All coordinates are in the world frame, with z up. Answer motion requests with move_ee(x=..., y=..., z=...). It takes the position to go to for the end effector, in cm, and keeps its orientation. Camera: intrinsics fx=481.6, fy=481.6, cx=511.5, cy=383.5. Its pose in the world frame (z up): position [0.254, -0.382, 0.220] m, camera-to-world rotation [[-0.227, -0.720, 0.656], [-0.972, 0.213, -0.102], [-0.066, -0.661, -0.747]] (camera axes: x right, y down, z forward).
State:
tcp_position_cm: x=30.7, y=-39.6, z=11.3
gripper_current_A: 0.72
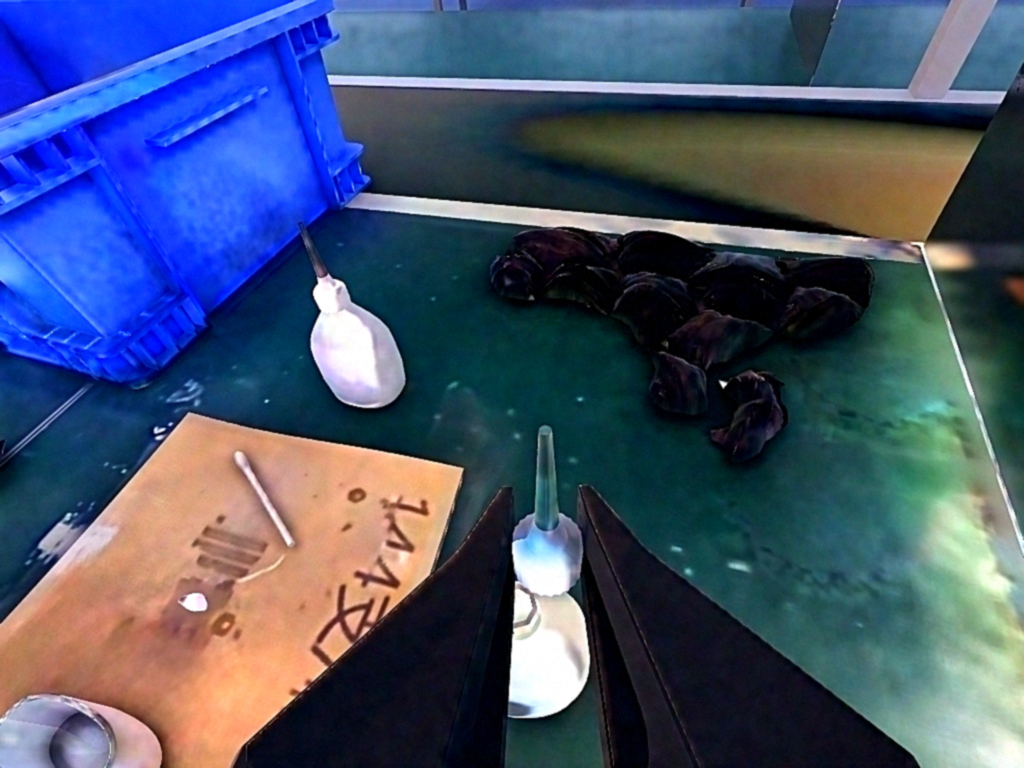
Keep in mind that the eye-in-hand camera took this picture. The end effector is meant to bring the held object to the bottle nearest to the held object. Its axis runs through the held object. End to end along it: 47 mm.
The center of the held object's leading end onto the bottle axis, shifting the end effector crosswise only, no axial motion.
move_ee(x=31.0, y=-38.7, z=11.3)
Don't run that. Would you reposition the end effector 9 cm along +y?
move_ee(x=30.7, y=-30.6, z=11.3)
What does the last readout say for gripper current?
0.72 A
